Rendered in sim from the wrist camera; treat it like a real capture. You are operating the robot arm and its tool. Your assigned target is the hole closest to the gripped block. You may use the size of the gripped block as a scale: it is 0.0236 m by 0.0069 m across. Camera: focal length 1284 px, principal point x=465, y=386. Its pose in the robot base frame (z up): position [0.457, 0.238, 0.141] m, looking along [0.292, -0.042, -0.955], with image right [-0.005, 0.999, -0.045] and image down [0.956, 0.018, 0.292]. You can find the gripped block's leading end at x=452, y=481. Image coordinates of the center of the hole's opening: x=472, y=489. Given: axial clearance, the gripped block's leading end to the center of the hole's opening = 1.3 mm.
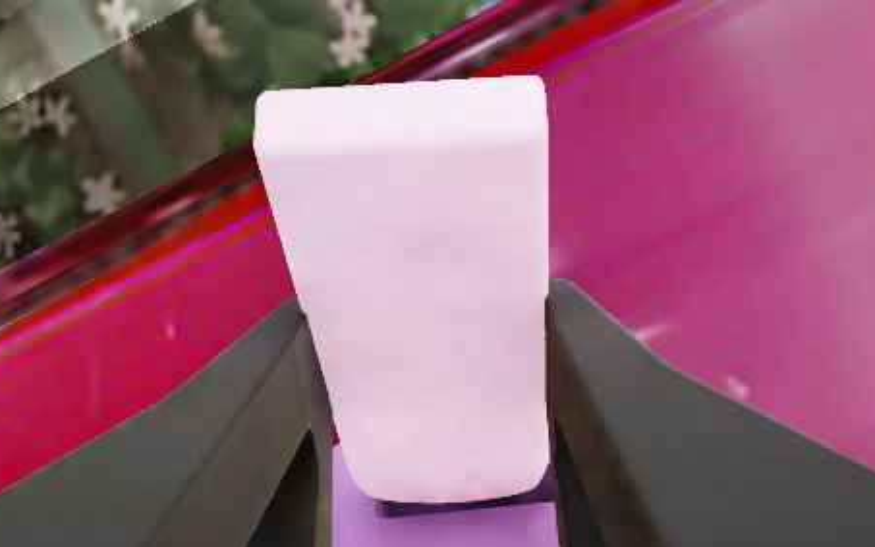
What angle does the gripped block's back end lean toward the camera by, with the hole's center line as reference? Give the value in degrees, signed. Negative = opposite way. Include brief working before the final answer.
If it were straight, the gripped block would be seen about 52° from end-on
It's seen about 27° from end-on
Its back end leans 52 - 27 = 25° toward the camera, so its leading end points away from the camera
Final answer: 25

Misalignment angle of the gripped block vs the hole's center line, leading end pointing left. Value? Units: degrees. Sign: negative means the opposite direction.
1

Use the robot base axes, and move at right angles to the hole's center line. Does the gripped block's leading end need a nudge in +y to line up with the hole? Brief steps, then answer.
Move right ≈ 2.2 mm, along [-0.16, 0.98, -0.11]
Move away from the camera ≈ -0.6 mm, along [-0.28, -0.15, -0.95]
y: 2.2 × 0.98 + -0.6 × -0.15 = 2.2 mm
Final answer: yes

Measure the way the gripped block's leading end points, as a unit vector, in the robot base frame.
[0.74, 0.03, -0.67]

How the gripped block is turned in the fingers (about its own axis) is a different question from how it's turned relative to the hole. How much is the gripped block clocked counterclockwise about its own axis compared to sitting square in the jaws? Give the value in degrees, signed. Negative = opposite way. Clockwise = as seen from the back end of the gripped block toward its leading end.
-1

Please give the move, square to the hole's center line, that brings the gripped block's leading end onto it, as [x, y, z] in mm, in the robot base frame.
[-0.2, 2.3, 0.3]

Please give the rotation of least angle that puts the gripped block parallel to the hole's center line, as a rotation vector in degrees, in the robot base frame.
[4, -24, 3]
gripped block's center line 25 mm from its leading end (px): x=437, y=377
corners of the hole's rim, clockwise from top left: x=377, y=480, x=568, y=461, x=572, y=499, x=373, y=519
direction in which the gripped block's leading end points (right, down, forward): [0.06, 0.51, 0.86]
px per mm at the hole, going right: 8.0
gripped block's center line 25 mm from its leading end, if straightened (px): x=423, y=310
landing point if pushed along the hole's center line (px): x=454, y=490
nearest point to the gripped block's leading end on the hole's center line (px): x=471, y=481
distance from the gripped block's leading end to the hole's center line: 2.3 mm
